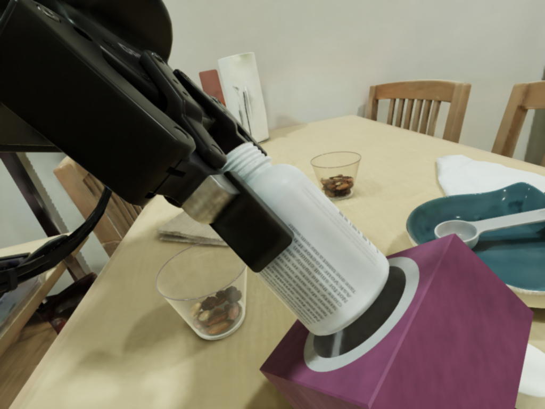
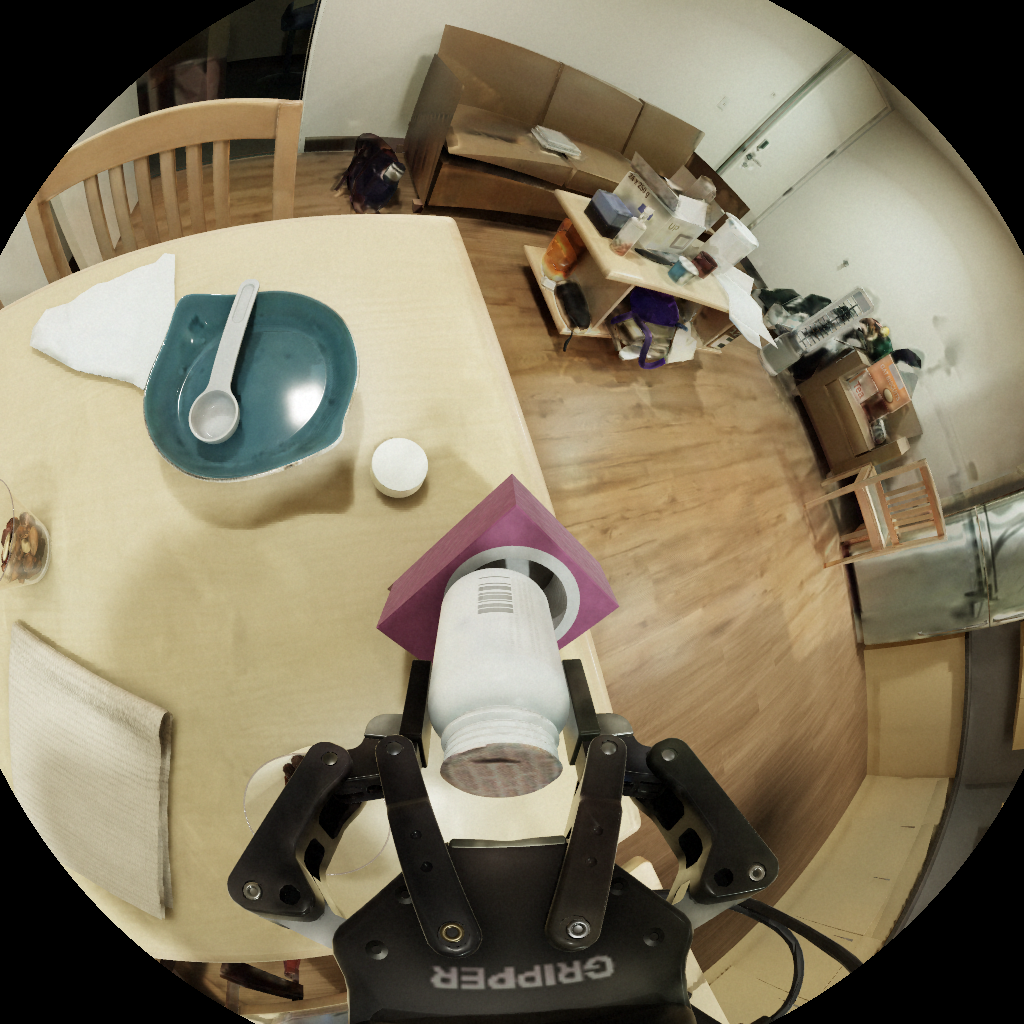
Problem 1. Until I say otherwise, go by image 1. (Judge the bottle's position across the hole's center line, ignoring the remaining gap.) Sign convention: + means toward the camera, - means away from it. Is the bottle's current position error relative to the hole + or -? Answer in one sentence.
The error is -.

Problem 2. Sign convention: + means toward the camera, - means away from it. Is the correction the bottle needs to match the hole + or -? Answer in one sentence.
The correction is +.
